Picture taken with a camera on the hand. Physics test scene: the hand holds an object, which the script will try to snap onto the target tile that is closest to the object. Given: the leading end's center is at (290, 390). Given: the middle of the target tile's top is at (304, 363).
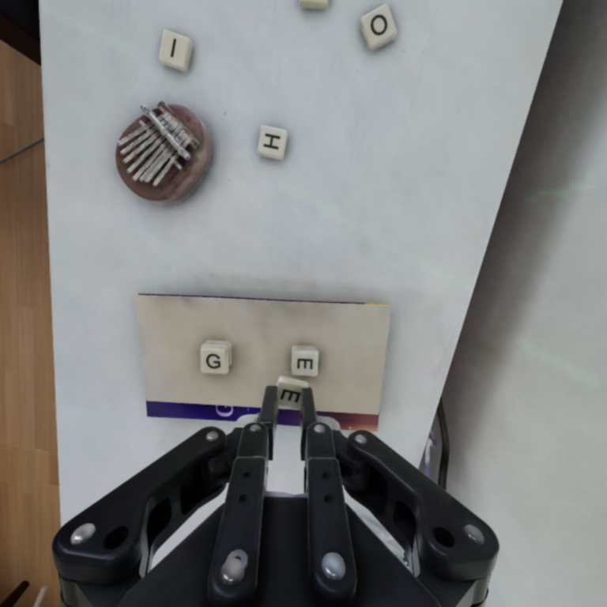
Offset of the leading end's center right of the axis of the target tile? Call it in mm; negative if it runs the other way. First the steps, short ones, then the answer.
Leading end at (290, 390), target tile at (304, 363)
Gap along the axis ≈ 27.4 mm
Pushed straight on, it lands at (293, 370)
Its miss has a component of 10.0 px left
Scale that way ≈ 1.36 px/mm
Offset = 10.0 / 1.36 = 7.4 mm
Answer: -7.4

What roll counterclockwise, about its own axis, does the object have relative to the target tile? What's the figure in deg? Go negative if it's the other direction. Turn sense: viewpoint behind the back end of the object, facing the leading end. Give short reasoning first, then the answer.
Across its leading end, its midline runs from (275, 387) to (304, 393)
Matched to the target tile, that would run from (275, 390) to (305, 390)
So it's rolled about 15° clockwise
Answer: -15

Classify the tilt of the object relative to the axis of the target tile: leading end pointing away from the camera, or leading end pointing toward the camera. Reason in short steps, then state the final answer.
Leading end at (290, 390)
10 mm back along its center line: (289, 401)
If it were straight, that would be at (288, 399)
The difference has a component of 2.3 px away from the camera
At about 1.48 px/mm, that's 2.3 / 1.48 = 1.6 mm
Its back end leans asin(1.6 / 10) = 9° that way, so its leading end points toward the camera
Answer: toward

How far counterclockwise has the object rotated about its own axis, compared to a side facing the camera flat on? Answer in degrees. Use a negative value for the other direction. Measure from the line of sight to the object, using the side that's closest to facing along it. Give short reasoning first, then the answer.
Across its leading end, its midline runs from (275, 387) to (304, 393)
Square to the camera, that would run from (275, 390) to (305, 390)
So it's rolled about 14° clockwise
Answer: -14

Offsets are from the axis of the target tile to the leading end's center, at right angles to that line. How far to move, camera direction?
6.8 mm toward the camera.

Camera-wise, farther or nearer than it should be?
Farther

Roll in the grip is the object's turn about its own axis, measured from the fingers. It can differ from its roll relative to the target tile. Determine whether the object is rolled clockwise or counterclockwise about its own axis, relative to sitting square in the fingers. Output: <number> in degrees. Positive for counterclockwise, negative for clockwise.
-13

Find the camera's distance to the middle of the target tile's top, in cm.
20.2 cm

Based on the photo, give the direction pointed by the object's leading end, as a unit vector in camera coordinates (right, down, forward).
[-0.02, -0.38, 0.93]

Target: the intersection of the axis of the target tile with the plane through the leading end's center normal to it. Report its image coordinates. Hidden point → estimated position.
(302, 382)
